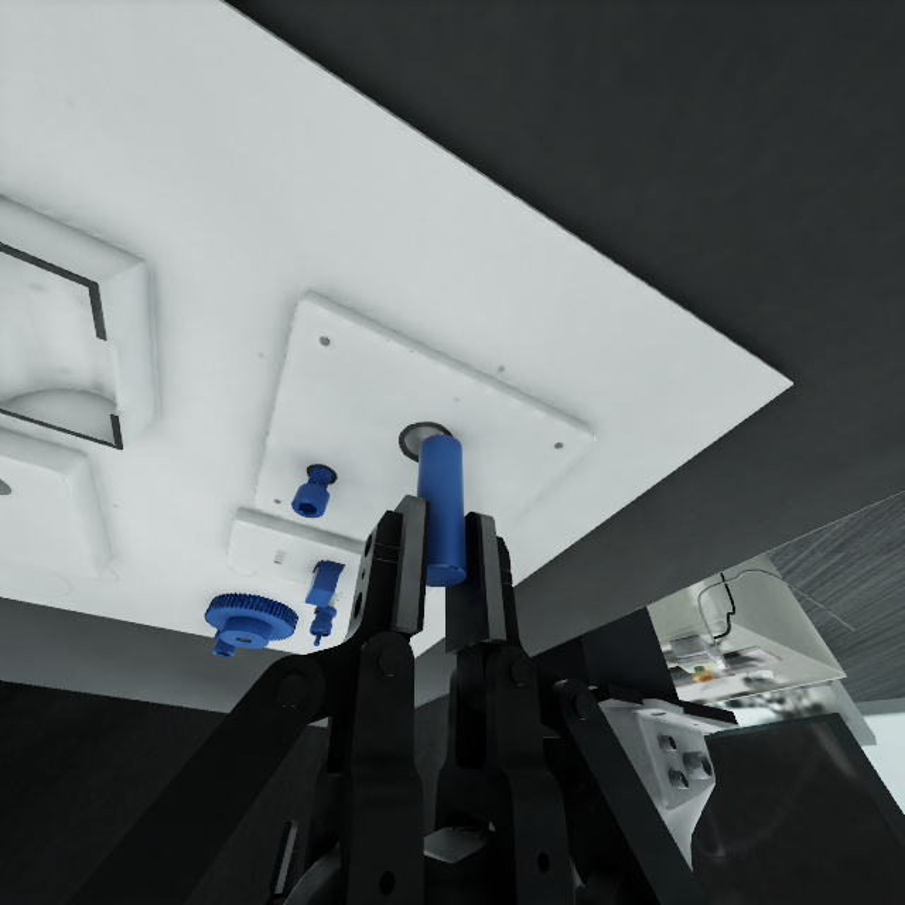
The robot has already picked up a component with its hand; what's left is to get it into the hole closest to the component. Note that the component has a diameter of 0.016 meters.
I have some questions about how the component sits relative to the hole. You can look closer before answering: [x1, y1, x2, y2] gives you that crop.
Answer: [300, 360, 540, 600]
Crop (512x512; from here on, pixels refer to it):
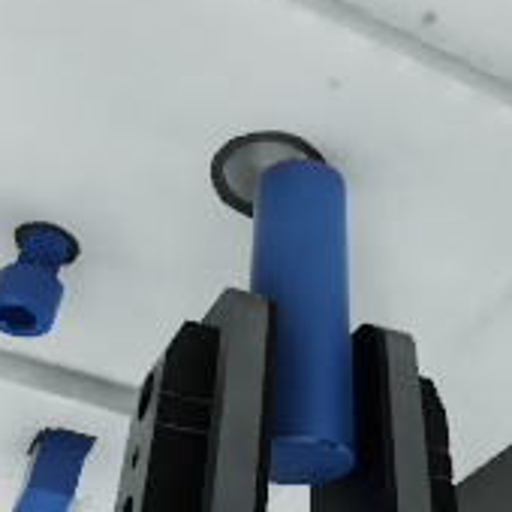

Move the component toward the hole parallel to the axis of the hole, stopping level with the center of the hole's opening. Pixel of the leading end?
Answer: (302, 173)

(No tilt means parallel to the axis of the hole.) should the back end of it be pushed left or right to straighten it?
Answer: left

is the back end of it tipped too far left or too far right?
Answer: right

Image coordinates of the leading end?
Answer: (301, 187)

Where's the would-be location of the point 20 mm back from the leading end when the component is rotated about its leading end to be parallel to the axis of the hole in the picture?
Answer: (294, 274)

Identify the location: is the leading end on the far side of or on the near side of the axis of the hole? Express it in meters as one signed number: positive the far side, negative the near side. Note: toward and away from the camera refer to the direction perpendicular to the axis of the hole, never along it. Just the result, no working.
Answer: -0.002

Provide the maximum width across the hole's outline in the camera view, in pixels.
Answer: 95

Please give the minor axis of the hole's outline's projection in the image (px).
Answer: 70

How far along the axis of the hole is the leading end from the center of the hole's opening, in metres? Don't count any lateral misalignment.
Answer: 0.004 m

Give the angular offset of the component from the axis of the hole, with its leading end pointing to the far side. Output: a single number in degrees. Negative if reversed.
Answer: -5.4

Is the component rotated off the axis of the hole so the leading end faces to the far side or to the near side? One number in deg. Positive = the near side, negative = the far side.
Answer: 5.4

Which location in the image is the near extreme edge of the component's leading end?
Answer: (305, 156)

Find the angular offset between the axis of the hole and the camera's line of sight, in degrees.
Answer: 42.5

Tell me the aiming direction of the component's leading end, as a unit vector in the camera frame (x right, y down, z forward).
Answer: [0.00, -0.76, 0.65]

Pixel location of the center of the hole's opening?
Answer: (270, 178)
